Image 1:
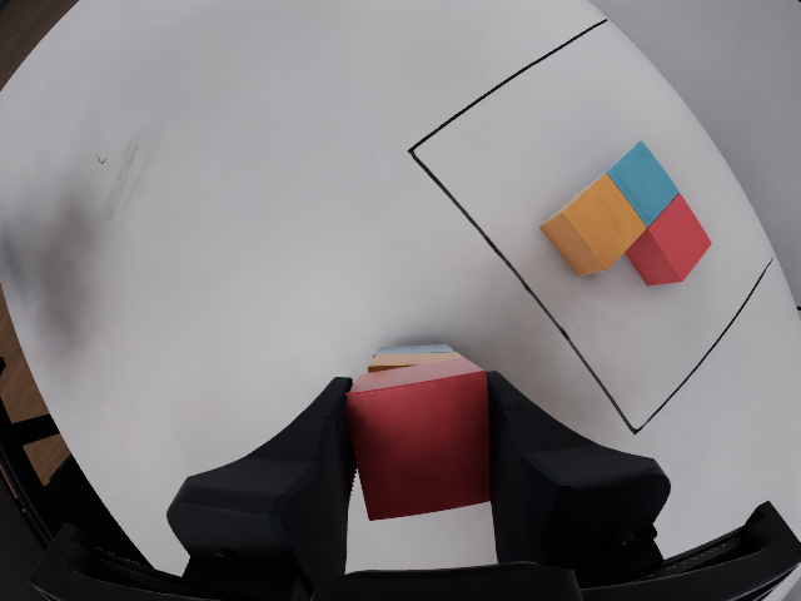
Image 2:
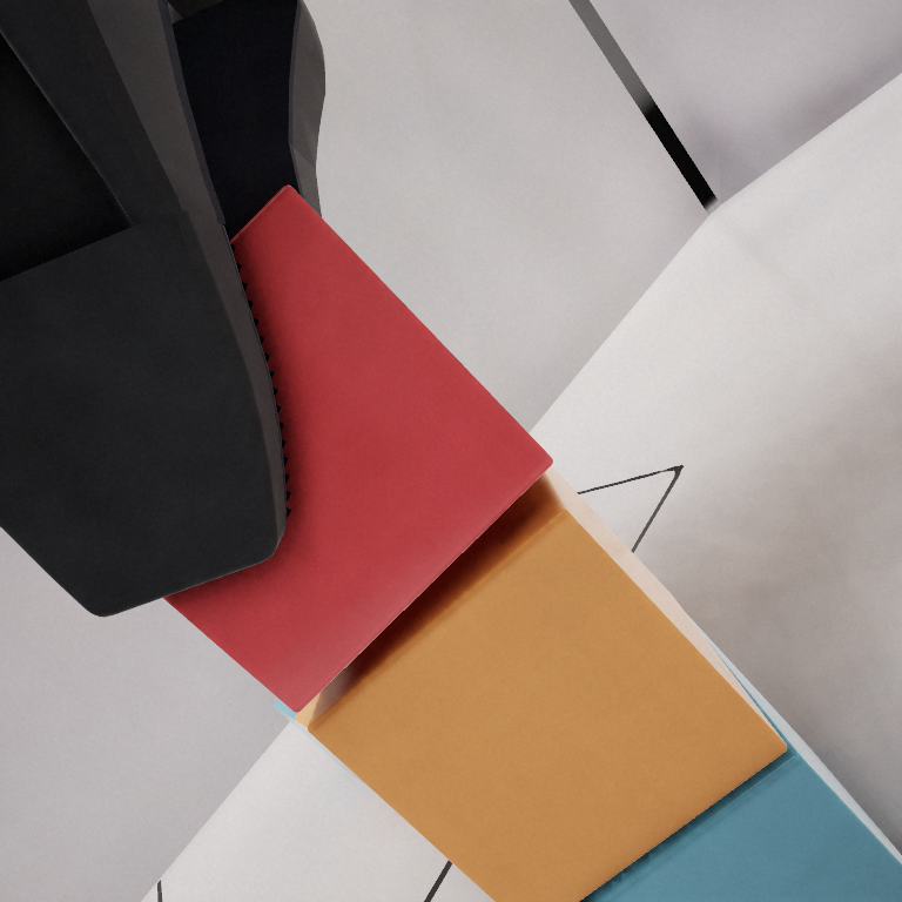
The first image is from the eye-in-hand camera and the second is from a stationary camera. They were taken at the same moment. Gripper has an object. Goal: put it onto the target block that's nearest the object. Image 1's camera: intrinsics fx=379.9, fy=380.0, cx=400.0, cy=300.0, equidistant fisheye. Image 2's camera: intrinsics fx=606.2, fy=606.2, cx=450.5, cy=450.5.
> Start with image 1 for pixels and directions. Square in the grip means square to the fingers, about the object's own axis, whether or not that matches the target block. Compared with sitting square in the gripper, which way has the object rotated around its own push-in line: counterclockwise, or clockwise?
It has rotated counterclockwise, by 8 degrees.
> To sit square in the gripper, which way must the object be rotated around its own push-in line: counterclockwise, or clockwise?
It must be rotated clockwise, by 8 degrees.
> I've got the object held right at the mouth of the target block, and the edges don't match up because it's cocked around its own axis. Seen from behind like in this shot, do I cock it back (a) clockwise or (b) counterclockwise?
a
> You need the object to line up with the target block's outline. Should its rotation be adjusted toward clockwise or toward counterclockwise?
It should be adjusted toward clockwise.
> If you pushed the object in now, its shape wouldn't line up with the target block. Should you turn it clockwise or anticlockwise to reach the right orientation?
Turn it clockwise.
